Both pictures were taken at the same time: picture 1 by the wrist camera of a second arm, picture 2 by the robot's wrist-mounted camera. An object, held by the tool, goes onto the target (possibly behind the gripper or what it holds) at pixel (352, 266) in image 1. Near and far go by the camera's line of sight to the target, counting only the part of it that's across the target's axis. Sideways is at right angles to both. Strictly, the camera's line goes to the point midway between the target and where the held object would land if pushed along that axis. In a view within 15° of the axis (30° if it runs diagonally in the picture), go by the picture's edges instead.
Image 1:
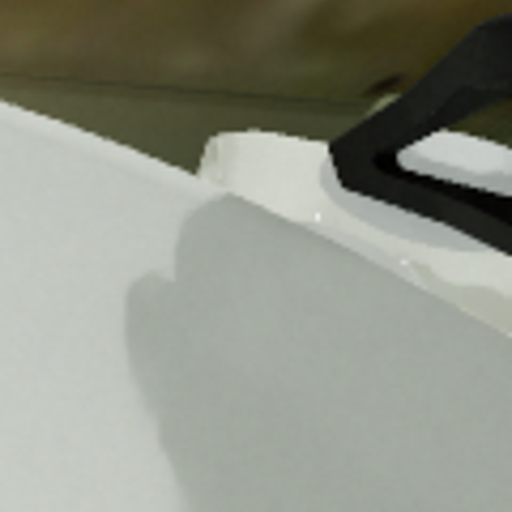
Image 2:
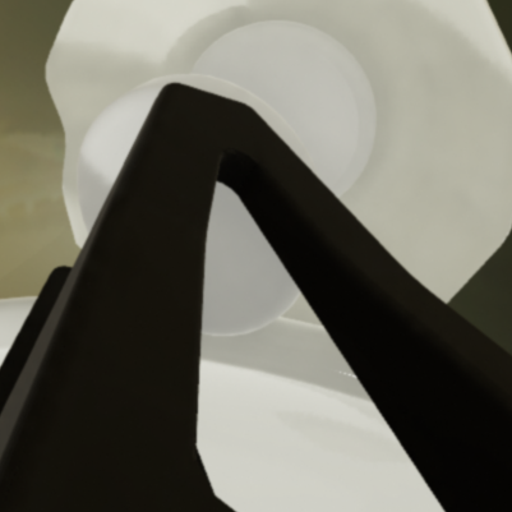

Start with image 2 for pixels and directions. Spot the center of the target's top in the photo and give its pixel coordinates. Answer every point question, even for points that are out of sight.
(270, 122)

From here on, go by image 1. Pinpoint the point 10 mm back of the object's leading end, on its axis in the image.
(447, 179)

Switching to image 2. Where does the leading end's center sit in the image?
(211, 186)

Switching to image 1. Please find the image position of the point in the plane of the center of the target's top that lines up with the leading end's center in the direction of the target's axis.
(326, 262)

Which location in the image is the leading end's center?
(425, 202)

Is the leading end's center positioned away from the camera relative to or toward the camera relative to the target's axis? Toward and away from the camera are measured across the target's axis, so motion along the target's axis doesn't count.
toward

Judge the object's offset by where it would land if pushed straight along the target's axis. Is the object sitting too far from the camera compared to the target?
No

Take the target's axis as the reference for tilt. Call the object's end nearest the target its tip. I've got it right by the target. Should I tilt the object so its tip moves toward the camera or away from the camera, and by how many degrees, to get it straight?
Tip toward the camera, 12.3°

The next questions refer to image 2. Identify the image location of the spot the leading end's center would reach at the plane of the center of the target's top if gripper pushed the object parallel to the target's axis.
(247, 146)

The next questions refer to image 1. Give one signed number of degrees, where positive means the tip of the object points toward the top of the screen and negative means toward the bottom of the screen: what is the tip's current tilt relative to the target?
-10.6

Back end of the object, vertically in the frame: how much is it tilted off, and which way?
10.6°, up

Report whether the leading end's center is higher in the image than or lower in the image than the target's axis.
higher

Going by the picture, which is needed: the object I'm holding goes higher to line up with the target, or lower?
lower

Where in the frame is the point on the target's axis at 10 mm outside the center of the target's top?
(383, 247)
